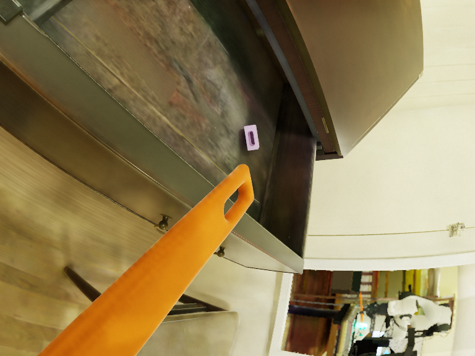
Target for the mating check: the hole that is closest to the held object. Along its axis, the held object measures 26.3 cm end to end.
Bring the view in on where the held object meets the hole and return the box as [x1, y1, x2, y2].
[80, 70, 280, 270]
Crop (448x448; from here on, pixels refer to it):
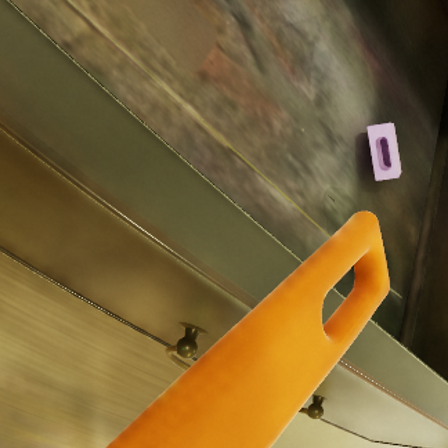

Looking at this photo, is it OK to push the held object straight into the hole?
No. Tilt the held object's back end 14° right and 11° toward the top of the picture, pivoting on its leading end. Shift the held object 14 mm left and 13 mm toward the top of the picture. Then push it straight in.
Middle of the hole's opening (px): [383, 153]
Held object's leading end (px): [374, 251]
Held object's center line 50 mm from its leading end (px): [270, 375]
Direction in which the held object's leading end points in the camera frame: [0.36, -0.38, 0.85]

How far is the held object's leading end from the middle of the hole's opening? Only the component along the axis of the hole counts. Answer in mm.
Hard to tell from nearly end-on: roughly 203 to 238 mm. A side view would help.
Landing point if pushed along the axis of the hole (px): [404, 175]
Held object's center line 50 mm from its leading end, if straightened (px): [344, 327]
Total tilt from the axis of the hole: 18°
